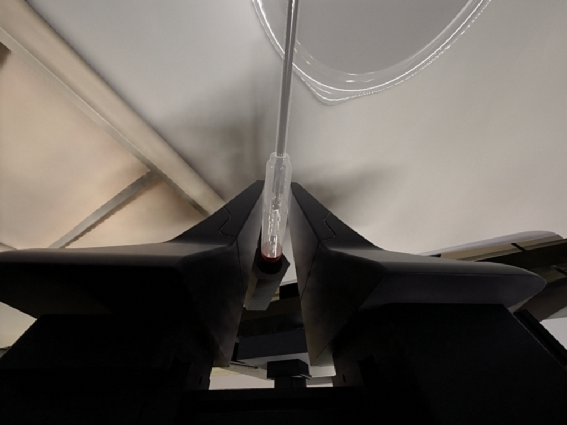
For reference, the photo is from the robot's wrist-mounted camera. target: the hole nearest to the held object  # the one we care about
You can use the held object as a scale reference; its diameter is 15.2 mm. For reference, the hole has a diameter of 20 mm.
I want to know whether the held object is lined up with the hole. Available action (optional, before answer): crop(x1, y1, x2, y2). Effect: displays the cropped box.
crop(240, 210, 340, 310)
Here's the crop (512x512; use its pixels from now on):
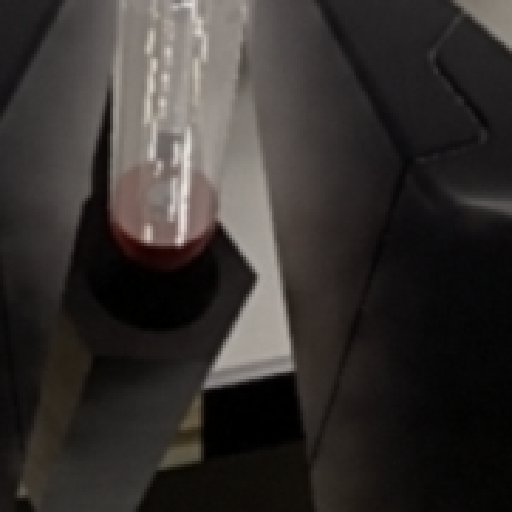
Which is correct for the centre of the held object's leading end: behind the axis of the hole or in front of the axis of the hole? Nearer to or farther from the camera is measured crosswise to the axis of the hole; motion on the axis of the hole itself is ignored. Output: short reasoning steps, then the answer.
Leading end at [161, 237], hole at [152, 267]
Gap along the axis ≈ 2.7 mm
Pushed straight in, it lands at [157, 247]
Its miss has a component of 19.7 px away from the viewer
Scale that way ≈ 5.77 px/mm
Offset = 19.7 / 5.77 = 3.4 mm
Answer: behind
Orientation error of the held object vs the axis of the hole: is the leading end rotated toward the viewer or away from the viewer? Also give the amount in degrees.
3° away
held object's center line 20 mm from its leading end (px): [169, 147]
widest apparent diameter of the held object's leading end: 85 px
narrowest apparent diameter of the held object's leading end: 72 px
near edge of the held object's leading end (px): [147, 272]
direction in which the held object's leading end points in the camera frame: [-0.10, 0.76, 0.65]
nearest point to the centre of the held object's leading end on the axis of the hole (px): [156, 256]
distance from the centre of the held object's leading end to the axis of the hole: 3.4 mm
